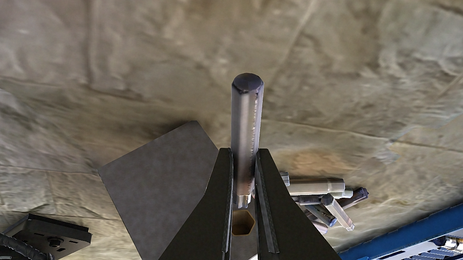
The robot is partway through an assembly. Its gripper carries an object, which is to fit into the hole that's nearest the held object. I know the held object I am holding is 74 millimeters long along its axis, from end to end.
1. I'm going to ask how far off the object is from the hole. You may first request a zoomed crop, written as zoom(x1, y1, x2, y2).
zoom(190, 140, 310, 260)
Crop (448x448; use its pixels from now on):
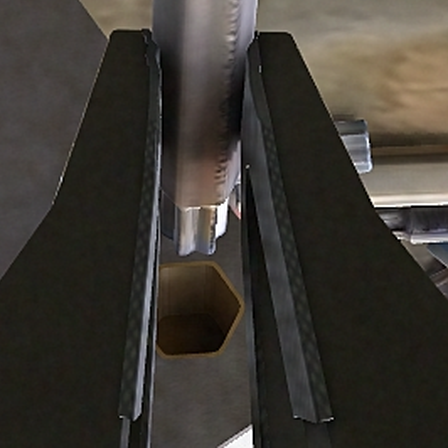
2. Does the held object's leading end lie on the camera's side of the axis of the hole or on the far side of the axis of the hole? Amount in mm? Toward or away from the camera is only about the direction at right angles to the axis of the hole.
0.1 mm to the camera's side
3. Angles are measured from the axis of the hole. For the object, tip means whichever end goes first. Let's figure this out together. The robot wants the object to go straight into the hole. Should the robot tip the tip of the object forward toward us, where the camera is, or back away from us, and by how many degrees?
Back away from us, 9 degrees.
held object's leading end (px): (193, 232)
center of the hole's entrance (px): (189, 309)
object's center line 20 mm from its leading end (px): (198, 140)
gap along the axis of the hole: 28.0 mm
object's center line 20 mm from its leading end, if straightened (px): (195, 163)
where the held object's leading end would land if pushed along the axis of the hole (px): (190, 310)
